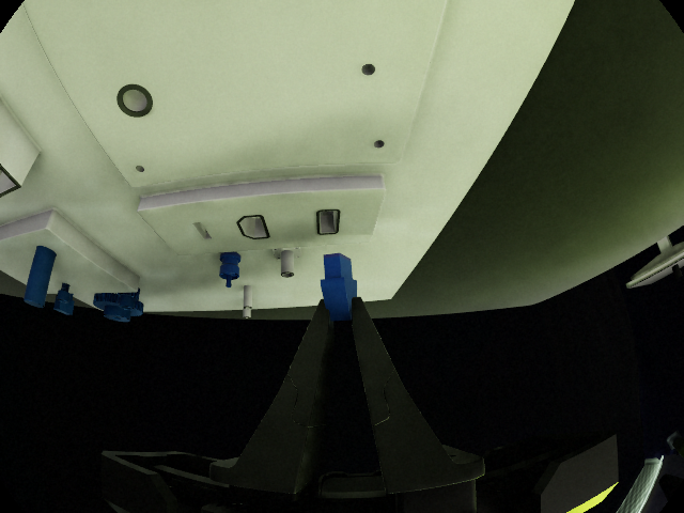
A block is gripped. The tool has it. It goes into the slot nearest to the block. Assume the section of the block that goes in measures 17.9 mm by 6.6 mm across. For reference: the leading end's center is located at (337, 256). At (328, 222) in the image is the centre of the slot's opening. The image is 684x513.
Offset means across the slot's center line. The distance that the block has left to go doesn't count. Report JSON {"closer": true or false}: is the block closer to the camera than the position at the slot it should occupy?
{"closer": true}

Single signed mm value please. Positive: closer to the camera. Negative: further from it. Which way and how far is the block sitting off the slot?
12

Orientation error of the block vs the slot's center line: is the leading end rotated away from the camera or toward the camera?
Toward

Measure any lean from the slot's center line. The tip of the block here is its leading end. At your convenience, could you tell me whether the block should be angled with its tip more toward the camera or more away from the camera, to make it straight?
Away

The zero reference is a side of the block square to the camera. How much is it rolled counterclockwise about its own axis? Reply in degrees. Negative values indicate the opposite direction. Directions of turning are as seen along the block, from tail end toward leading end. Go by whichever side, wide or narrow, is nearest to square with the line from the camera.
16.0

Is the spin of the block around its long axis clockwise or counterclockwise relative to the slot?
Counterclockwise

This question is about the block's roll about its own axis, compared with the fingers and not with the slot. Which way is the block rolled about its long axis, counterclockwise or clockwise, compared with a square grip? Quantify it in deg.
Counterclockwise, 11.8°

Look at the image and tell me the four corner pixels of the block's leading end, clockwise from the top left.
(323, 254), (339, 252), (351, 258), (336, 260)

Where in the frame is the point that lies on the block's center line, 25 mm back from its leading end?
(342, 317)

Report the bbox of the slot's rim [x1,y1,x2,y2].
[320, 211, 336, 233]

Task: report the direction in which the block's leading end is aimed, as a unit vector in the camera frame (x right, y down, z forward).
[-0.08, -0.98, 0.16]

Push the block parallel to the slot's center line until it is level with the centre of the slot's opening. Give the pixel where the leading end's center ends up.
(333, 208)

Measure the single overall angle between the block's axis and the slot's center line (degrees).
15.3°
